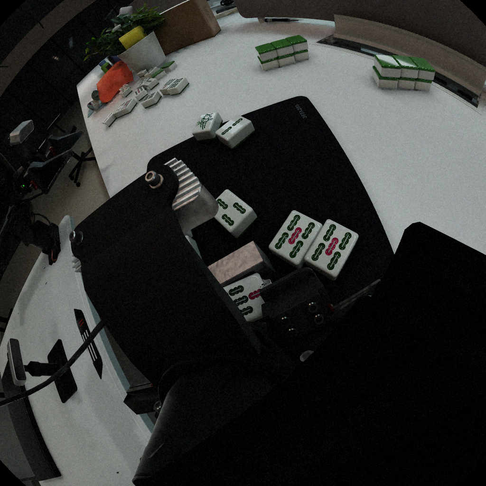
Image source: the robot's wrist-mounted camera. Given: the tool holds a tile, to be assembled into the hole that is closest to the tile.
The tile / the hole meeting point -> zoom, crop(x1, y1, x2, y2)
crop(170, 220, 280, 330)
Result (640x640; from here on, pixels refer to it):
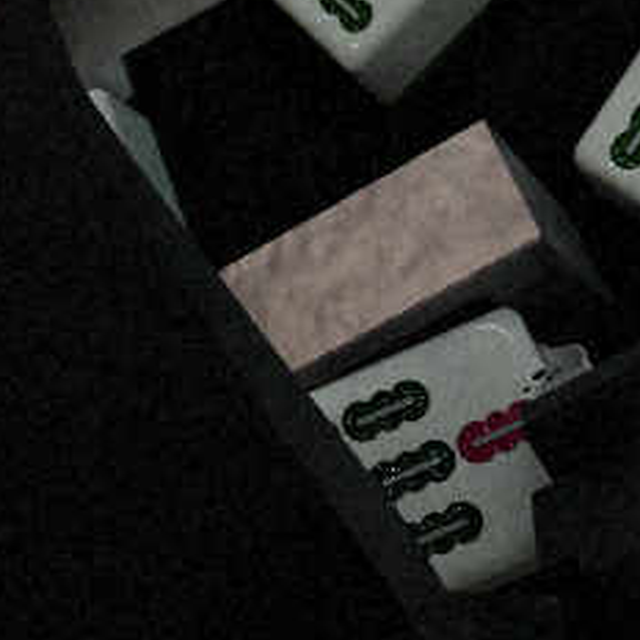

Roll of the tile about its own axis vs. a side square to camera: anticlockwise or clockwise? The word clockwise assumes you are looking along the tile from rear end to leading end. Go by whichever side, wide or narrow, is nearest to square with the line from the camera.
anticlockwise

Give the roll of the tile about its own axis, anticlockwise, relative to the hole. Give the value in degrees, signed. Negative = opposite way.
-13

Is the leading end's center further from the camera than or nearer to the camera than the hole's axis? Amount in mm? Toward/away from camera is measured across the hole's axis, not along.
nearer, 5 mm

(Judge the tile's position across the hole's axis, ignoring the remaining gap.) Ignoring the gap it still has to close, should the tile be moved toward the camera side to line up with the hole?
No

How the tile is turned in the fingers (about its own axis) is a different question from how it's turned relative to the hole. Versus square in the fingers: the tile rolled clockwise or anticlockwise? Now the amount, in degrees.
clockwise, 12 degrees

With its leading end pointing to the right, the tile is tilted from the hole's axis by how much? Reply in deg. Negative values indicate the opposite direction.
0
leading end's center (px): [378, 382]
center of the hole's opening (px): [374, 382]
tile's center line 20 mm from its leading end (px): [431, 508]
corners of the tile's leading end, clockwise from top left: [220, 425], [511, 297], [521, 340], [259, 455]
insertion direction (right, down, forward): [-0.38, -0.81, 0.45]
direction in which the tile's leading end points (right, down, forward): [-0.38, -0.81, 0.44]
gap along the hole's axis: 2 mm
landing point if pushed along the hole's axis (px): [373, 370]
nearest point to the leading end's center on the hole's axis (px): [378, 394]
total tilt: 1 degree
